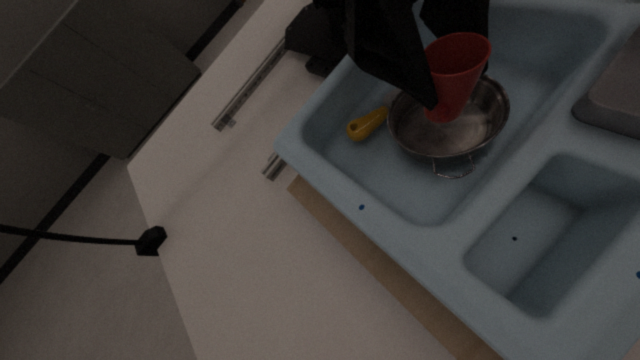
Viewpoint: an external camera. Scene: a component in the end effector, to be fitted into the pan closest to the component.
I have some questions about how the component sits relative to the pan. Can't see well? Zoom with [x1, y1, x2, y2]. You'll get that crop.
[370, 0, 590, 220]
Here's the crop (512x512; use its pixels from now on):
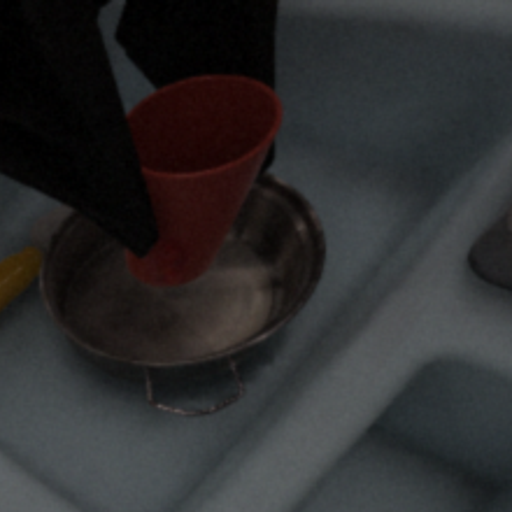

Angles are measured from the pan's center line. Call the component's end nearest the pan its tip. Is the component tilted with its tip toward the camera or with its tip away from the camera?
It's tilted 3° with its tip toward the camera.

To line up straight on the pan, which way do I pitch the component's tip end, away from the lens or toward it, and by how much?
Away from the lens, 3°

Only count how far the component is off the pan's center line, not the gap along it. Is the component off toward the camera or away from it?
toward

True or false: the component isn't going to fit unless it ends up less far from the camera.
False
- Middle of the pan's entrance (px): (166, 257)
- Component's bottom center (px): (168, 256)
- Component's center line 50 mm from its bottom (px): (190, 147)
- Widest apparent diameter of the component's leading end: 90 px
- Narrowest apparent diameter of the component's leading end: 61 px
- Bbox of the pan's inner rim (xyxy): [44, 164, 316, 361]
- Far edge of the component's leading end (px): (173, 226)
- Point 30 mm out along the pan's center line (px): (174, 203)
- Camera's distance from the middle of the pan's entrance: 23.7 cm
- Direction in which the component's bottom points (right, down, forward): [0.37, 0.40, 0.84]
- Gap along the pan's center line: 2.9 mm
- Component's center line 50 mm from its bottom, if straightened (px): (185, 154)
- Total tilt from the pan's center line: 3°
